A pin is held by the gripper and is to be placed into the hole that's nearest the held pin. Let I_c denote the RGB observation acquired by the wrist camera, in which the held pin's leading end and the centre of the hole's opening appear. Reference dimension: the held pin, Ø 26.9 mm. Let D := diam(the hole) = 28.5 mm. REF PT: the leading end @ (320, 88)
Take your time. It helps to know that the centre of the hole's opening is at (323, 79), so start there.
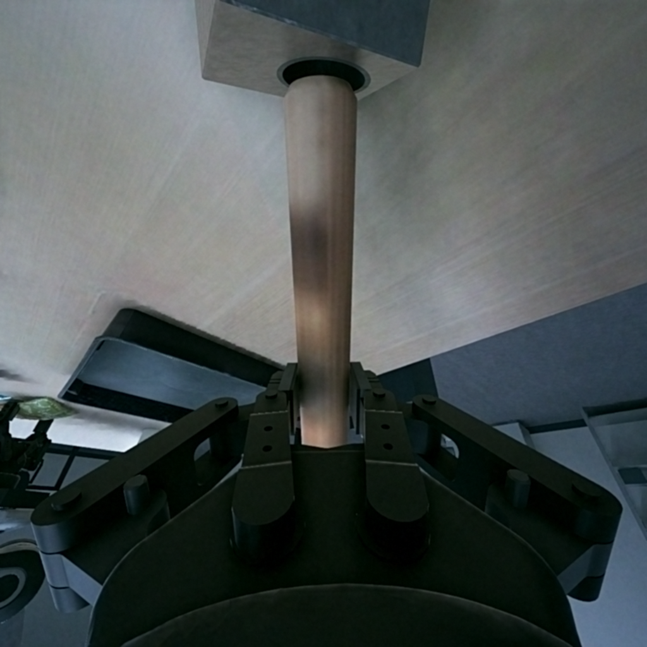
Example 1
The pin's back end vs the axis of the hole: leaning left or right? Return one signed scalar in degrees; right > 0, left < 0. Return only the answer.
4

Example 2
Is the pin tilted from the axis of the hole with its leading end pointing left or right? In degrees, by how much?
4° left

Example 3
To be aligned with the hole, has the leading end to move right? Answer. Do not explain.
Yes

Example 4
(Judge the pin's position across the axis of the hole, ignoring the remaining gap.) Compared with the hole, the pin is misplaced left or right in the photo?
Left

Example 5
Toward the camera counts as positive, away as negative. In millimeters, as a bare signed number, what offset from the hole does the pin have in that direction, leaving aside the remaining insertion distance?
-3

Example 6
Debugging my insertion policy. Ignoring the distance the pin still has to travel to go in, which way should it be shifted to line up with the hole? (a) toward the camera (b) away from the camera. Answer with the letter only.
a
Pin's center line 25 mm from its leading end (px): (321, 168)
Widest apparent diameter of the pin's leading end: 67 px
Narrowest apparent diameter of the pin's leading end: 26 px
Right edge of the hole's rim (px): (364, 82)
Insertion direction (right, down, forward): [0.05, -0.92, -0.39]
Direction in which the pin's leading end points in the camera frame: [-0.01, -0.92, -0.39]
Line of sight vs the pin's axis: 72°
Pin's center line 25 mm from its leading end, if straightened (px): (317, 168)
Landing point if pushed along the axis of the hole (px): (320, 82)
